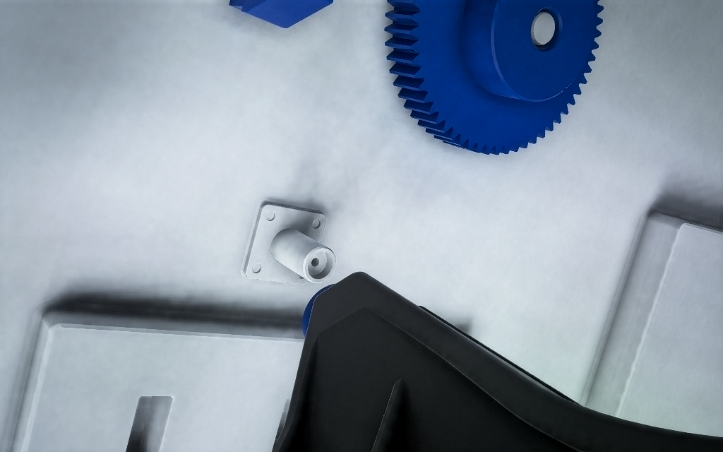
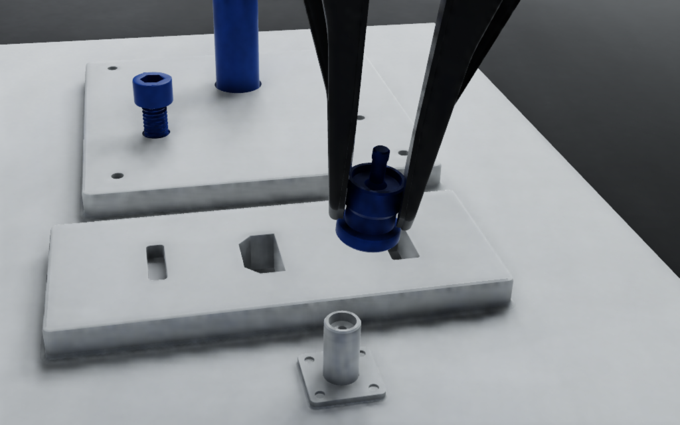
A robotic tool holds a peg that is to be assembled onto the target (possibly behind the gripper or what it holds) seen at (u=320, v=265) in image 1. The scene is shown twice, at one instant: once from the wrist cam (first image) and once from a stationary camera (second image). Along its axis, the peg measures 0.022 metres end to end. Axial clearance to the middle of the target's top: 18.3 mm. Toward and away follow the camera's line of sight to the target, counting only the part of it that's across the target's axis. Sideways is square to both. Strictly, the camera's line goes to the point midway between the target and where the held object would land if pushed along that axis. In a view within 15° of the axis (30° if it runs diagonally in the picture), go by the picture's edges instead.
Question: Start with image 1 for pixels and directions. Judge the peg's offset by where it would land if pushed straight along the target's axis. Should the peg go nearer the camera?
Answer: No

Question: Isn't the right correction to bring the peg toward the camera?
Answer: No
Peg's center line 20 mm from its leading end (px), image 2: (380, 155)
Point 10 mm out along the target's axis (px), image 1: (345, 280)
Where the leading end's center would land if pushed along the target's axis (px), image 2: (364, 302)
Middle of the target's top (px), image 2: (342, 320)

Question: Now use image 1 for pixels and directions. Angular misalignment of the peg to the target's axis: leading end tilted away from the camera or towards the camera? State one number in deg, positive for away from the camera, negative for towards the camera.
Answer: 6

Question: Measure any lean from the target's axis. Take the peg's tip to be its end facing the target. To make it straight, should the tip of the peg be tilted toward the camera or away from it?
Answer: The tip should be tilted 6° toward the camera.
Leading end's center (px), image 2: (367, 234)
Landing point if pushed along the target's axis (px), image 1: (288, 287)

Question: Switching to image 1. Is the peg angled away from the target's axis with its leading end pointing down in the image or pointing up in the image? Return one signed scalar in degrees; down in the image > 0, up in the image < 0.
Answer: 2

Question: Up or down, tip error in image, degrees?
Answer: Down 2°
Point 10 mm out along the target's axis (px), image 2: (343, 283)
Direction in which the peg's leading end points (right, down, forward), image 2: [-0.12, 0.83, 0.54]
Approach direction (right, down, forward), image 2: [-0.02, 0.87, 0.50]
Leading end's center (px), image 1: (334, 318)

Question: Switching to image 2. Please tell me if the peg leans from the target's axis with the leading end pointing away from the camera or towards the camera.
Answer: Away

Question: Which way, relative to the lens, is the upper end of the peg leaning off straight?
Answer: Toward the lens
